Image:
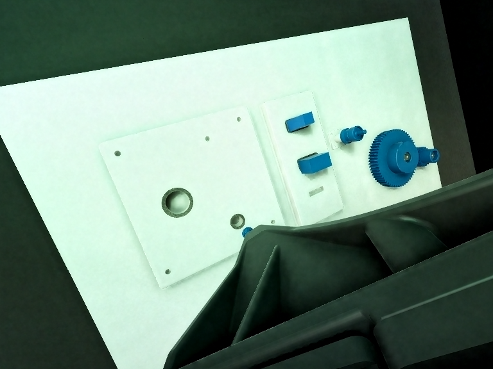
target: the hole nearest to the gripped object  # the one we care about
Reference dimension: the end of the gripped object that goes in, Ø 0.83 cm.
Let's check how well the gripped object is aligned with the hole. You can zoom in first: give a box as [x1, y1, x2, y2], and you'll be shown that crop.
[190, 170, 290, 270]
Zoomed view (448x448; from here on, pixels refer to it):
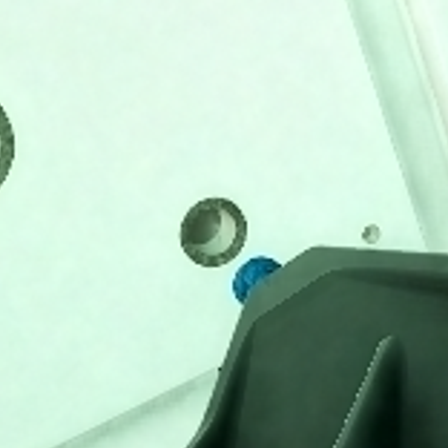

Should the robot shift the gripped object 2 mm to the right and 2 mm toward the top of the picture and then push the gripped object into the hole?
Yes. It's already straight, so go ahead.

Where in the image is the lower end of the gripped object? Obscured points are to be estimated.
[257, 281]

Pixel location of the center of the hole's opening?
[213, 232]

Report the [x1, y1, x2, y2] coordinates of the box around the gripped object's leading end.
[231, 255, 282, 308]

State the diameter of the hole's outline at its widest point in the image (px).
49 px

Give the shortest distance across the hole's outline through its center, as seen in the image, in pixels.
45 px

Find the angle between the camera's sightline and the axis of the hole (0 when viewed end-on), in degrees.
20 degrees

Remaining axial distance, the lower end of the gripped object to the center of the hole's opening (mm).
29 mm

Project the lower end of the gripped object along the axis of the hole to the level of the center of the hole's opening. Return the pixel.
[203, 241]

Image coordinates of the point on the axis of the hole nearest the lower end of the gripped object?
[269, 270]
